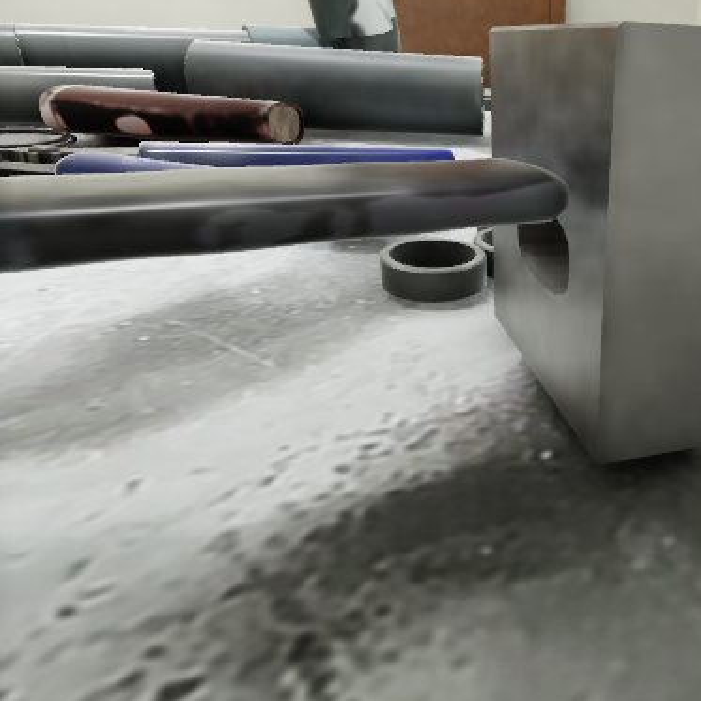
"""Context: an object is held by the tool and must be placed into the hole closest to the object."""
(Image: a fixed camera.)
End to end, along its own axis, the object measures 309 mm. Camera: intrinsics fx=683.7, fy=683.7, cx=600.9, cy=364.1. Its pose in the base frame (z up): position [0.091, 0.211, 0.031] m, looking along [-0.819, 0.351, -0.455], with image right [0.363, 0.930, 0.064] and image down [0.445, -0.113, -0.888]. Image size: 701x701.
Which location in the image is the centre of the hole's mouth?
(540, 244)
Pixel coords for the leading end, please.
(542, 186)
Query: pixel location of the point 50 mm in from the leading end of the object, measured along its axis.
(35, 219)
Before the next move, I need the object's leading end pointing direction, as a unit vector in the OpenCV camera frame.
[0.86, -0.18, 0.47]
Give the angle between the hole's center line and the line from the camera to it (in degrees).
74 degrees
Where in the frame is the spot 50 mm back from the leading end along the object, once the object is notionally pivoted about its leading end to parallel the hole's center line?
(52, 197)
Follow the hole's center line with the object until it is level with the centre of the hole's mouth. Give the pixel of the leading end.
(569, 185)
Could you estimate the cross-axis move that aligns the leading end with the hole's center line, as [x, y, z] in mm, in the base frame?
[-11.5, 0.0, -11.1]
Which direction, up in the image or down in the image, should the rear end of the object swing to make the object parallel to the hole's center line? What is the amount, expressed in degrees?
up, 2 degrees
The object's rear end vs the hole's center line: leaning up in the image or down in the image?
down
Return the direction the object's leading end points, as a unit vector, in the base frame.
[-0.15, 0.99, 0.00]
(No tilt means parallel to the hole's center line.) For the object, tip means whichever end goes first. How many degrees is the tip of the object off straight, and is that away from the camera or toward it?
9°, away from the camera
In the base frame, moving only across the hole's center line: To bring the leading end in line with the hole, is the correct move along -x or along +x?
-x
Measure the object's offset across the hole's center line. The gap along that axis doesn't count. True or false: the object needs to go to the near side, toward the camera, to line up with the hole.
False
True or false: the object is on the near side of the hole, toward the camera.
True
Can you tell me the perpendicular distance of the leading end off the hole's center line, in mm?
16 mm
